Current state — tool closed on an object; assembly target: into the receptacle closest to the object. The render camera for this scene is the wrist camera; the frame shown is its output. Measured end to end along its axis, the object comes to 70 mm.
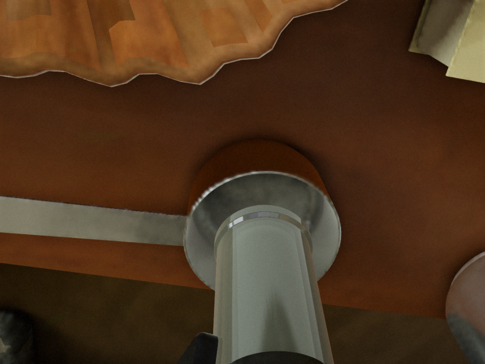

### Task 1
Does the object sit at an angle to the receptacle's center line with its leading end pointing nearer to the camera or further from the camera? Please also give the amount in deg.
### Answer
4 degrees nearer

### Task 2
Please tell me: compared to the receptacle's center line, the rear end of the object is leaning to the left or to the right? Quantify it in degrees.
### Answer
2 degrees left

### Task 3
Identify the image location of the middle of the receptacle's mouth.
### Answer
(262, 241)

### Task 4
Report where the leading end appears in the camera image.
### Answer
(262, 244)

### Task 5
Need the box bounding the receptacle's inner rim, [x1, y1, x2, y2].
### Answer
[185, 173, 338, 300]

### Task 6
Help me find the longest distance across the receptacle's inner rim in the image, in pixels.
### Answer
154

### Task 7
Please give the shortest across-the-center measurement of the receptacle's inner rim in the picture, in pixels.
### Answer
126

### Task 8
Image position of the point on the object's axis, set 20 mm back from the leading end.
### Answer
(266, 285)

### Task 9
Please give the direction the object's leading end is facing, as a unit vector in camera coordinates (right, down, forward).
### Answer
[-0.01, -0.53, 0.85]

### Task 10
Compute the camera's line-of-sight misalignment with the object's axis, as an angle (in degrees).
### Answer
39

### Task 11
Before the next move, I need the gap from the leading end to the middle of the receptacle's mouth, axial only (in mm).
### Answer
1.3

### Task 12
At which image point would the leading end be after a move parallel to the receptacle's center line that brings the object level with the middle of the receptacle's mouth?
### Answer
(262, 241)
